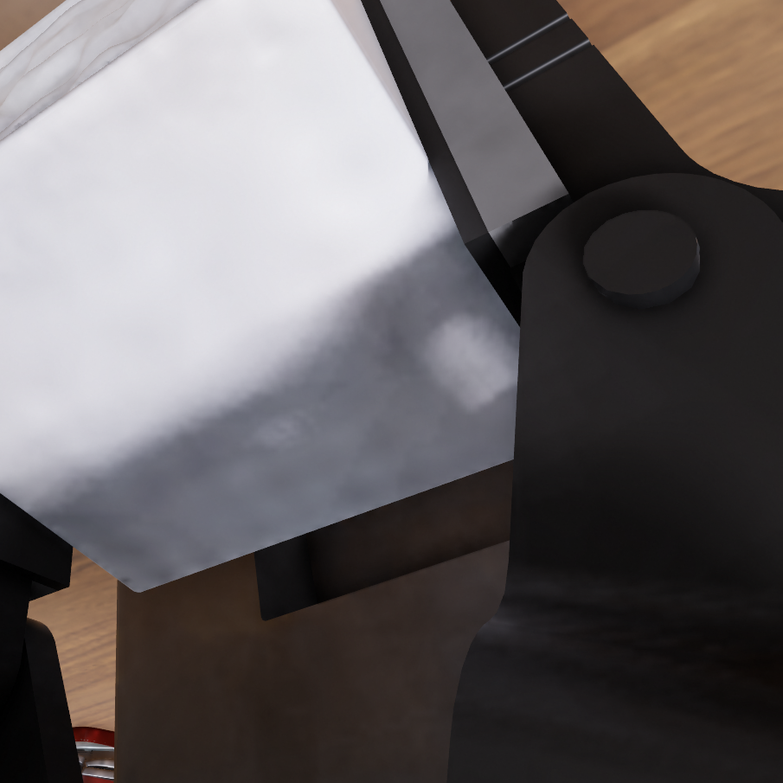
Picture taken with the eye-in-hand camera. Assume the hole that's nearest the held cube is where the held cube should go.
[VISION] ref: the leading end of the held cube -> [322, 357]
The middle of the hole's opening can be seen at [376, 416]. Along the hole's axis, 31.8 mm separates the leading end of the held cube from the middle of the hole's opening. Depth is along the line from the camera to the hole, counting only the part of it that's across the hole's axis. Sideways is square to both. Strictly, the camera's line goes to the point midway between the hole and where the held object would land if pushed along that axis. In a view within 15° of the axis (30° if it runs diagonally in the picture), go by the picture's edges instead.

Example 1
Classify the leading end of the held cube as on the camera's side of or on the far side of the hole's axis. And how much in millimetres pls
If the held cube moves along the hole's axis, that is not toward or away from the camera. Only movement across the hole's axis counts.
camera's side, 10 mm
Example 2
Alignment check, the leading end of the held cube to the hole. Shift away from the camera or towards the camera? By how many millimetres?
away, 10 mm
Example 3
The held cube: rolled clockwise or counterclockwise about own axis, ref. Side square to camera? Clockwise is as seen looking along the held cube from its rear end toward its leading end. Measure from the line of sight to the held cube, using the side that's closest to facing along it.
clockwise
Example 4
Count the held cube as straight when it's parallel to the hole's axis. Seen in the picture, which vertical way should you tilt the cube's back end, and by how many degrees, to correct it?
Down, 7°
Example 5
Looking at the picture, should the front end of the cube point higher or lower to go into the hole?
higher
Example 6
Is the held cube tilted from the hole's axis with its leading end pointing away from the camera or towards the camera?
towards
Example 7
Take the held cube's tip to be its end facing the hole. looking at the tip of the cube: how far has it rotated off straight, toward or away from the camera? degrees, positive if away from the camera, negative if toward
-10°
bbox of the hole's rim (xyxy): [232, 233, 604, 622]
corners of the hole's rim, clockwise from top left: [232, 357], [477, 233], [604, 508], [261, 622]
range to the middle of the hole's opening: 13.0 cm
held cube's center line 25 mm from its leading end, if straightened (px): [208, 259]
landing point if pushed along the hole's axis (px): [424, 444]
